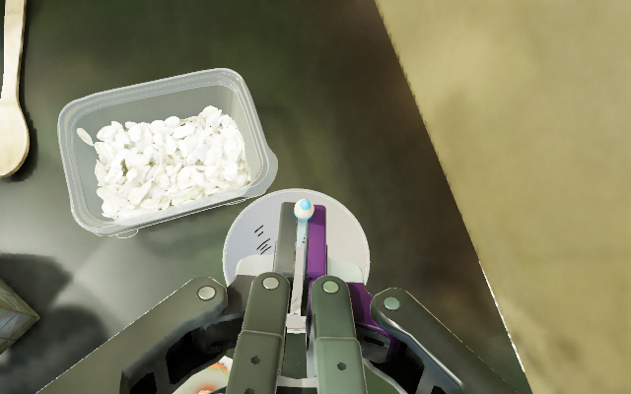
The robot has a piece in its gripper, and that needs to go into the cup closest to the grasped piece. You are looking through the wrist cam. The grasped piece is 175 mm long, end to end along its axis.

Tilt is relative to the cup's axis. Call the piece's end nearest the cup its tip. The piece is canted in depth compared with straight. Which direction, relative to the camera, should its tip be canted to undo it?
Toward the camera

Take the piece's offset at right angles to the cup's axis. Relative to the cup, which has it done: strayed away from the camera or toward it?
away

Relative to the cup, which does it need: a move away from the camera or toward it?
toward

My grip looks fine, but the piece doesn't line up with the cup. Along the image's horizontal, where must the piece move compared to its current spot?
To the right of it.

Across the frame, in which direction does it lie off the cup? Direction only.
left
